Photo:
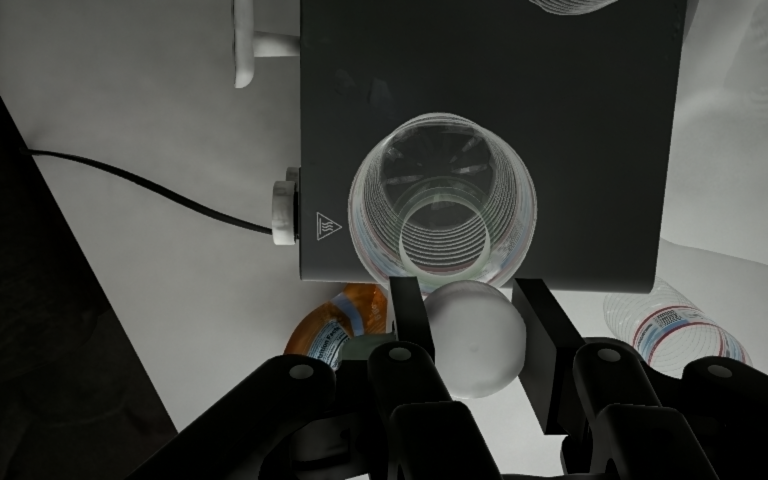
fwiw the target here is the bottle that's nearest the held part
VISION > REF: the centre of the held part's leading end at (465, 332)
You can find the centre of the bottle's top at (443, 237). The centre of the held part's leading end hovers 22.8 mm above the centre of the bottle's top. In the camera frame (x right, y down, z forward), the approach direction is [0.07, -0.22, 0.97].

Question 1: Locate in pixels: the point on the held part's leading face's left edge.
(411, 340)

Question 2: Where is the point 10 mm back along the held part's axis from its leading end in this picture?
(473, 345)

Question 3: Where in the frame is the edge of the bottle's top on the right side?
(494, 232)

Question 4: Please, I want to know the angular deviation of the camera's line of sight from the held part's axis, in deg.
21

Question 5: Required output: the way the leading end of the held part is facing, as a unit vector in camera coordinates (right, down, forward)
[-0.06, -0.17, 0.98]

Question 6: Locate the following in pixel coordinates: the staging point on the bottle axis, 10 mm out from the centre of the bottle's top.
(444, 245)

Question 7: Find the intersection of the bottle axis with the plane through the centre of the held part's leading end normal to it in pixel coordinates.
(445, 257)

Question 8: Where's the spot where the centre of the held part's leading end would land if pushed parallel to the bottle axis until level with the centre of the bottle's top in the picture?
(461, 304)

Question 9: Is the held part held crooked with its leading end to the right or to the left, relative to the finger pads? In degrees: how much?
0°

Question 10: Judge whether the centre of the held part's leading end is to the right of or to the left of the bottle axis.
Right

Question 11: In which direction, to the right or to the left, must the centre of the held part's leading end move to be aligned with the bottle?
Left

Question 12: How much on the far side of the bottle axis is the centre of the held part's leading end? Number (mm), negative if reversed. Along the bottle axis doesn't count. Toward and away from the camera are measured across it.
20.0

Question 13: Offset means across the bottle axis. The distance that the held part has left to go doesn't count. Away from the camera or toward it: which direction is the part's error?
Away from the camera.

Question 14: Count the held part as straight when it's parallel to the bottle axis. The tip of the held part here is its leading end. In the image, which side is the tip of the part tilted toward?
Left

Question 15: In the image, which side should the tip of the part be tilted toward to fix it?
Right

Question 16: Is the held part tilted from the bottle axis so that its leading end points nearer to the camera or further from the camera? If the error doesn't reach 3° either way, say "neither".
neither

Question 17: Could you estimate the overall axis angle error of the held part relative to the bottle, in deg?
8
